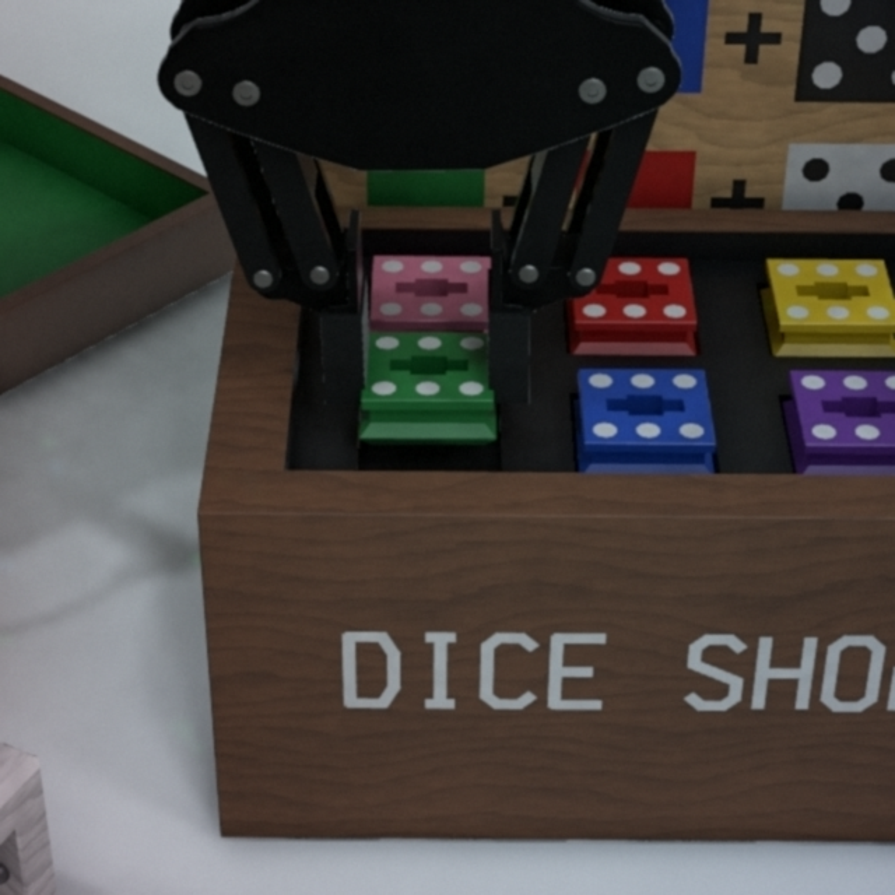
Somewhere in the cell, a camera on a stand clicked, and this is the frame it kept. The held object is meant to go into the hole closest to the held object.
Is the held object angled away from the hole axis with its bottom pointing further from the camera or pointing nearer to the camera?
nearer

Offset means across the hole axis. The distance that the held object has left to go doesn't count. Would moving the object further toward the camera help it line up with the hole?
Yes

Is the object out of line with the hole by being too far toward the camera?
No

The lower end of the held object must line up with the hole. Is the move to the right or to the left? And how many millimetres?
right, 0.1 mm

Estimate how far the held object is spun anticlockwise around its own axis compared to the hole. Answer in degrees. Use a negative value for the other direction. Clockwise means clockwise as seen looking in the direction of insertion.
-1
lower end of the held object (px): (429, 413)
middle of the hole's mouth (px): (429, 432)
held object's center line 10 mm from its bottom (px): (428, 369)
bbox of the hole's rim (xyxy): [355, 391, 502, 476]
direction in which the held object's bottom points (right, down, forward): [0.01, 0.83, 0.56]
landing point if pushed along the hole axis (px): (429, 430)
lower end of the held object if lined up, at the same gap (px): (429, 415)
